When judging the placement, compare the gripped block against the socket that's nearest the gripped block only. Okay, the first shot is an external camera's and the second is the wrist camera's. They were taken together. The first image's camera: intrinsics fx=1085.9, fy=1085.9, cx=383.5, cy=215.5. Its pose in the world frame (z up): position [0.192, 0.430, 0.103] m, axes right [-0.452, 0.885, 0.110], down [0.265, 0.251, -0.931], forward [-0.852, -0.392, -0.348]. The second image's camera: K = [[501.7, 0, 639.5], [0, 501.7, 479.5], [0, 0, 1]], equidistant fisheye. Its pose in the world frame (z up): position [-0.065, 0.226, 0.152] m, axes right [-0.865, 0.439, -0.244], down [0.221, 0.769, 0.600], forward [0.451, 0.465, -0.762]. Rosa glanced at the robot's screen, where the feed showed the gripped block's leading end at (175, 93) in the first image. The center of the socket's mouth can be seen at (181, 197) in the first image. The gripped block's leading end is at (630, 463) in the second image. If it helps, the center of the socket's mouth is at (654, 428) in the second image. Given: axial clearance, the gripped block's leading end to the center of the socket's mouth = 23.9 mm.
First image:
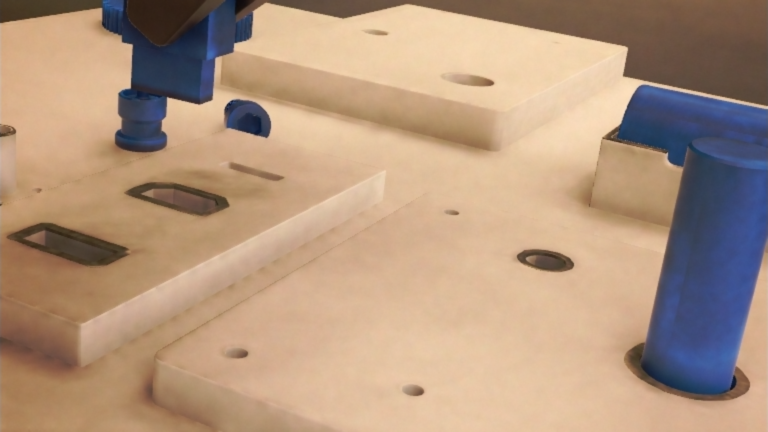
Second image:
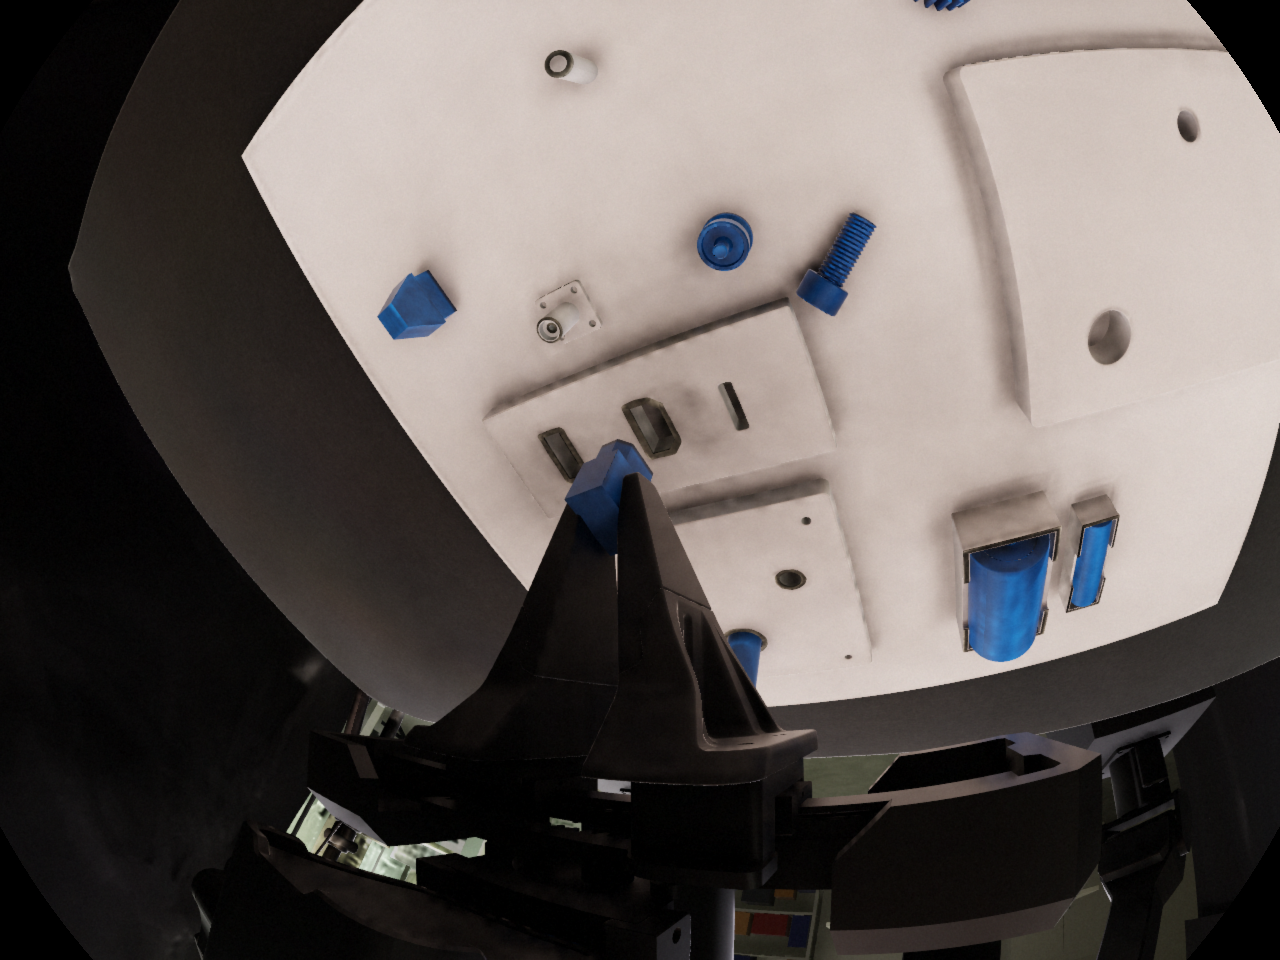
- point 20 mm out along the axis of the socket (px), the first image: (185, 112)
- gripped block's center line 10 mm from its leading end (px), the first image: (177, 48)
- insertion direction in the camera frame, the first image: [-0.11, 0.93, 0.35]
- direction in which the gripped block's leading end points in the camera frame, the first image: [-0.12, 0.93, 0.34]
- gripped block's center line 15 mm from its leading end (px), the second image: (616, 496)
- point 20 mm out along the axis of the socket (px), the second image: (639, 463)
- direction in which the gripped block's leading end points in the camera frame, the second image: [0.23, -0.60, 0.76]
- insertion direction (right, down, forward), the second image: [0.24, -0.60, 0.76]
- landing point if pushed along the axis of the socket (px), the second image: (649, 421)
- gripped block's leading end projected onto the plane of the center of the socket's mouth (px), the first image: (170, 194)
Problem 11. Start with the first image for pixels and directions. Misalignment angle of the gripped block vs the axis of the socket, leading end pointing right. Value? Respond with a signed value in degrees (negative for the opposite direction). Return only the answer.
-1
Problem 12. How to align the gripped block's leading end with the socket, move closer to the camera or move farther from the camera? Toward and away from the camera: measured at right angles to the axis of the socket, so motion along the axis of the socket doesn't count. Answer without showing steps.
closer
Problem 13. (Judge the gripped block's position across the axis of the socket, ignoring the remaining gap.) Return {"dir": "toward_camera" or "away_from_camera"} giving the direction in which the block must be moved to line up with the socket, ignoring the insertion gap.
{"dir": "toward_camera"}
